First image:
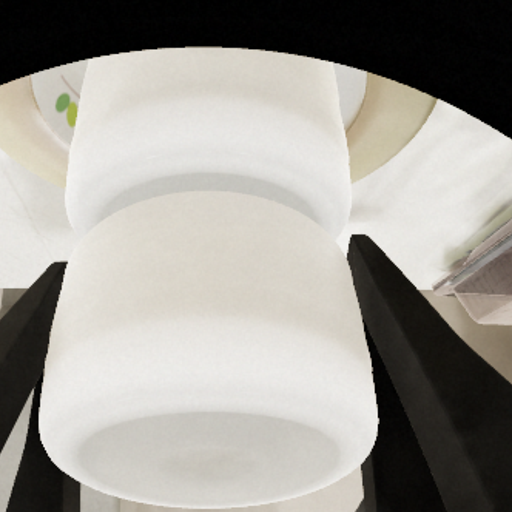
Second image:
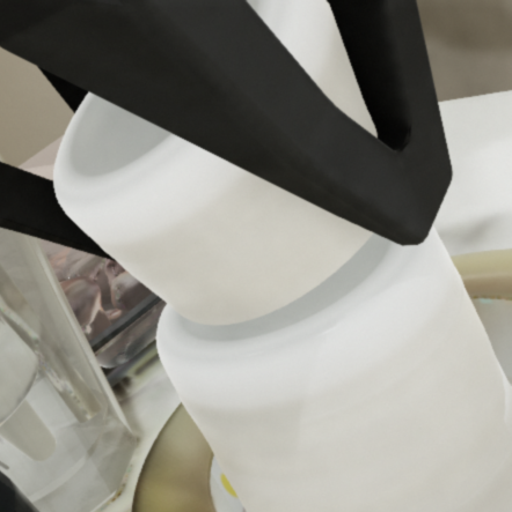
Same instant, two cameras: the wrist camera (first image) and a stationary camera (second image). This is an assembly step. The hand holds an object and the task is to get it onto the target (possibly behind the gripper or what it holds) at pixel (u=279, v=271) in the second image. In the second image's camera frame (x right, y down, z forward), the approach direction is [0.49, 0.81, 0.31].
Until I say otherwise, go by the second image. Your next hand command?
Tilt the object's back end 16° right and 12° farther from the camera, pivoting on its leading end. Move the object 5.3 mm left and 4.2 mm closer to the camera. Then slide it straight on.
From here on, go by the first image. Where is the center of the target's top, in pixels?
(208, 234)
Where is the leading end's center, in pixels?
(208, 304)
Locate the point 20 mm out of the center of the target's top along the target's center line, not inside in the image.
(207, 342)
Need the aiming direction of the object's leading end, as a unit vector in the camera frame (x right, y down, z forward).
[-0.04, -0.80, 0.60]
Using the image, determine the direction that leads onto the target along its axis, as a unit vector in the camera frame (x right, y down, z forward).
[-0.02, -0.95, 0.30]
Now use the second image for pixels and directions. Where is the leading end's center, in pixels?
(277, 197)
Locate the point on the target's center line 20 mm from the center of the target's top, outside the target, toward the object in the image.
(230, 175)
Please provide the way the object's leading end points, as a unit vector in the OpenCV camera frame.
[0.71, 0.57, 0.42]
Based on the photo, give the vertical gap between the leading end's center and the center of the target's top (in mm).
11.1
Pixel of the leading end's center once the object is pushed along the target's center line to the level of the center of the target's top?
(302, 249)
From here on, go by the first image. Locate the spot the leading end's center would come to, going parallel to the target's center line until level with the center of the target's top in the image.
(208, 250)
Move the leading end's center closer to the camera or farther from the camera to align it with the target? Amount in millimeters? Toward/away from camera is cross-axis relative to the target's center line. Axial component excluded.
6.8 mm closer
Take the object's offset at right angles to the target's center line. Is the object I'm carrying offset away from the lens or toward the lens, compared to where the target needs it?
It's offset away from the lens.
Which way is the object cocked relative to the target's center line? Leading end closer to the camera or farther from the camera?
Farther
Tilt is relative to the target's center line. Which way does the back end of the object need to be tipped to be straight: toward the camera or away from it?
The back end needs to be tipped away from the camera.
